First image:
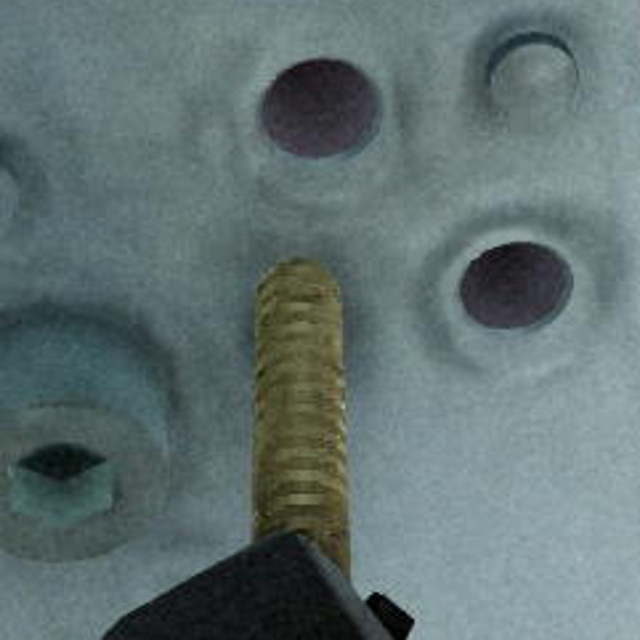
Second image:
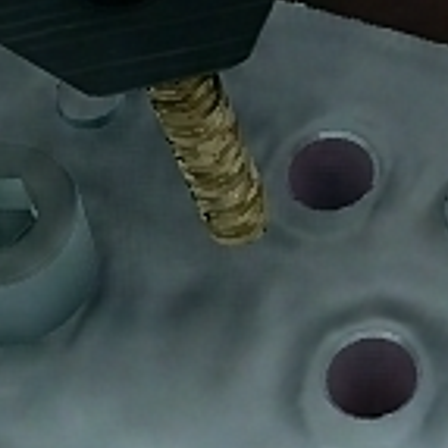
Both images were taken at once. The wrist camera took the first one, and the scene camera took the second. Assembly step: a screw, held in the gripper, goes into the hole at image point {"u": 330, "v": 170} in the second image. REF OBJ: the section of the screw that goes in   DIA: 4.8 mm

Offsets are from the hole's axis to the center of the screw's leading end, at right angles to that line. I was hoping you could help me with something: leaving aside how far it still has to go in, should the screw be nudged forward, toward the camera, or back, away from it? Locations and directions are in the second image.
back
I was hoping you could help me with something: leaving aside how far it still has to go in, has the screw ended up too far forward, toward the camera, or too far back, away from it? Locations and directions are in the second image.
forward
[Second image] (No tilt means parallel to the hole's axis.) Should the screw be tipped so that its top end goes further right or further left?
right
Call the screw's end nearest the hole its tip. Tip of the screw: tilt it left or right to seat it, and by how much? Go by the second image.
Left by 6°
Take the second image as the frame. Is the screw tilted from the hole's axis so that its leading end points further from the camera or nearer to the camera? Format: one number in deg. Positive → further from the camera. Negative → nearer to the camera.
-2
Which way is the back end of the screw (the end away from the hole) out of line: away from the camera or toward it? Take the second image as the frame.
Away from the camera
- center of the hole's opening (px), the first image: (320, 113)
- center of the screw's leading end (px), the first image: (298, 281)
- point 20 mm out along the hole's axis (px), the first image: (369, 334)
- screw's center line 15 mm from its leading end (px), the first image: (301, 467)
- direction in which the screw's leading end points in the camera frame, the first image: [0.00, -0.59, 0.81]
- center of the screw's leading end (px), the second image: (242, 226)
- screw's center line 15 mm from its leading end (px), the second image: (194, 109)
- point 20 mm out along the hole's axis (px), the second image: (305, 15)
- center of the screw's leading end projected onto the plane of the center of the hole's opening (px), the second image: (247, 252)
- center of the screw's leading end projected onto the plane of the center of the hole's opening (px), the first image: (292, 244)
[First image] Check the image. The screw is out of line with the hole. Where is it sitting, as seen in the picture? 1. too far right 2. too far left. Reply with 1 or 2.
2
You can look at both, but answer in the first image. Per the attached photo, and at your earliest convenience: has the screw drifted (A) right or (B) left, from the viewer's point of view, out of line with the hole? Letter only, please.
B
